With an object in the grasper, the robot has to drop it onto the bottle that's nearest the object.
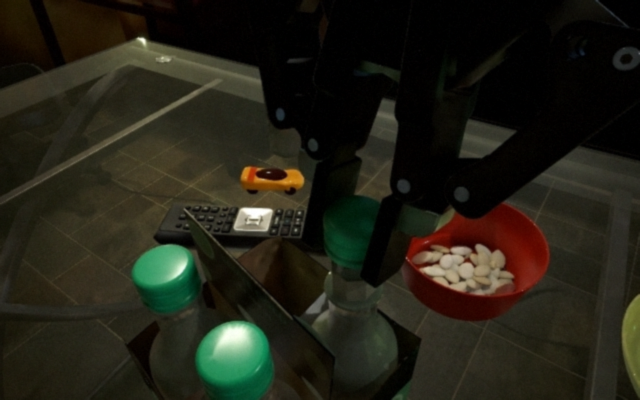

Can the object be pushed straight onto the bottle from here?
Yes. It's lined up and straight, so slide it straight on.
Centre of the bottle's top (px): x=354, y=263
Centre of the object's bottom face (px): x=355, y=244
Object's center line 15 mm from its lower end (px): x=356, y=218
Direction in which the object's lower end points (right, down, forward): [0.03, 0.75, 0.66]
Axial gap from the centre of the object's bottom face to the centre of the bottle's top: 12 mm
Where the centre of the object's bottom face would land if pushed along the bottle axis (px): x=355, y=263
